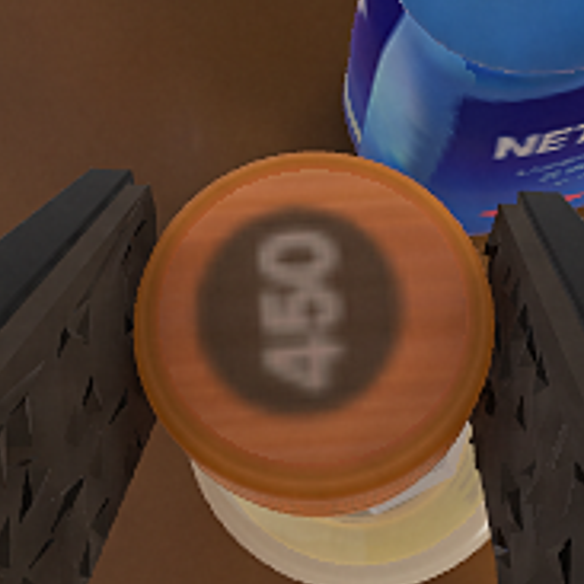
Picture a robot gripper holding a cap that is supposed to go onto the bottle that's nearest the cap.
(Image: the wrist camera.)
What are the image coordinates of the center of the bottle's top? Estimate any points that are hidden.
[368, 400]
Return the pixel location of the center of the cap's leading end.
[319, 360]
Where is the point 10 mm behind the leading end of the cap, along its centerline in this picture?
[316, 335]
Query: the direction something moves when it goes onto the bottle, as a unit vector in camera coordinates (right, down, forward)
[0.00, 0.16, 0.99]
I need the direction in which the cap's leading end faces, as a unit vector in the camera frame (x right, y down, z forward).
[0.00, 0.31, 0.95]
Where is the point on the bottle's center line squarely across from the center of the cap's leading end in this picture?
[372, 397]
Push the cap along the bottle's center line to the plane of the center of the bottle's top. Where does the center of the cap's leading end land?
[323, 368]
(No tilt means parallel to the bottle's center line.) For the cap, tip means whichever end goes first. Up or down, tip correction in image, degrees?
Up 9°
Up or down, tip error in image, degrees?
Down 9°
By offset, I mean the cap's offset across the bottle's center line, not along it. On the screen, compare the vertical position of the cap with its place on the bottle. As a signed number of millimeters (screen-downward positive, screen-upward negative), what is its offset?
-3.9 mm
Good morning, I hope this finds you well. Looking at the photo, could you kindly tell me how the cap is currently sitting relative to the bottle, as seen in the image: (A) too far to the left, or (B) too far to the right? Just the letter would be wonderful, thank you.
A
